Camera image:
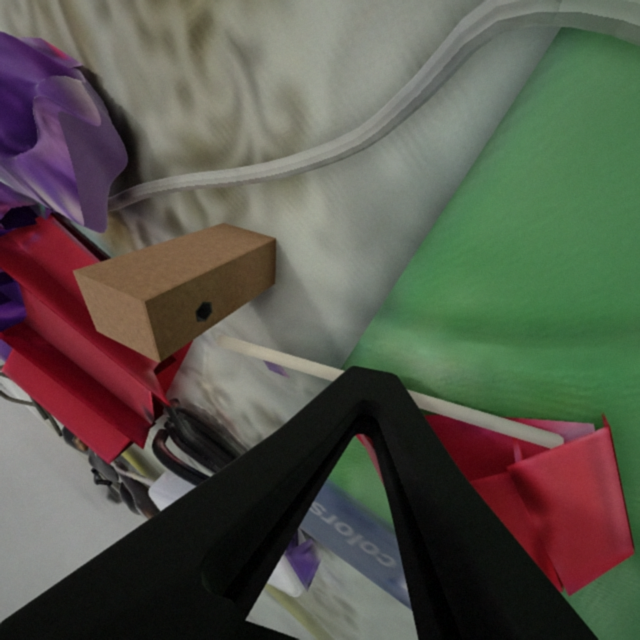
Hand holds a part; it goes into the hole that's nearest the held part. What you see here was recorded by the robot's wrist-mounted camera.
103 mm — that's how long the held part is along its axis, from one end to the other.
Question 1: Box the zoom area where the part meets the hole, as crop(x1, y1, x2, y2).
crop(170, 270, 300, 400)
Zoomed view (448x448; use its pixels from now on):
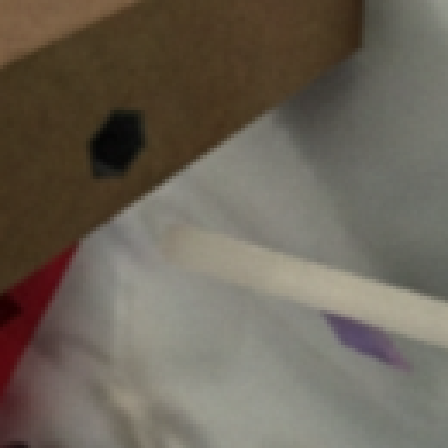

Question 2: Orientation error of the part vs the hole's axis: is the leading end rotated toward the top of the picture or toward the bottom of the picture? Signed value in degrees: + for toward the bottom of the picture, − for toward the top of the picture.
6.0

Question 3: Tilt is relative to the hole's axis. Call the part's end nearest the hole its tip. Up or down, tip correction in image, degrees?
Up 6.0°

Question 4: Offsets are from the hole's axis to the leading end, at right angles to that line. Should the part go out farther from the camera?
No

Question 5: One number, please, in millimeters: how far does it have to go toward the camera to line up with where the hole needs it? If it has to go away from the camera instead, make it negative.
+13 mm

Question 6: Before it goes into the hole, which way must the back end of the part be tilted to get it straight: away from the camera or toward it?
The back end must be tilted 2.2° toward the camera.

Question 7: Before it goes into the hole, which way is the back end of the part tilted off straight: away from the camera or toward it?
The back end is tilted 2.2° away from the camera.

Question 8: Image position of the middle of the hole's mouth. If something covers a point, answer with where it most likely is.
[118, 144]

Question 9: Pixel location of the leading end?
[168, 241]

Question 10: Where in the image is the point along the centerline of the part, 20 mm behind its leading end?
[347, 295]

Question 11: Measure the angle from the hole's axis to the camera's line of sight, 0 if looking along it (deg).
51.9

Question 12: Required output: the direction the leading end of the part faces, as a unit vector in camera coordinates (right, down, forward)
[-0.94, -0.24, 0.25]

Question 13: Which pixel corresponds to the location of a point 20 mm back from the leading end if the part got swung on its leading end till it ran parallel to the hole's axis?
[336, 315]

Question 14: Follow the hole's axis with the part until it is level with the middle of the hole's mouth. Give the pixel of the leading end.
[164, 239]

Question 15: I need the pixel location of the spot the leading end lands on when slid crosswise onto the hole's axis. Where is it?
[123, 146]
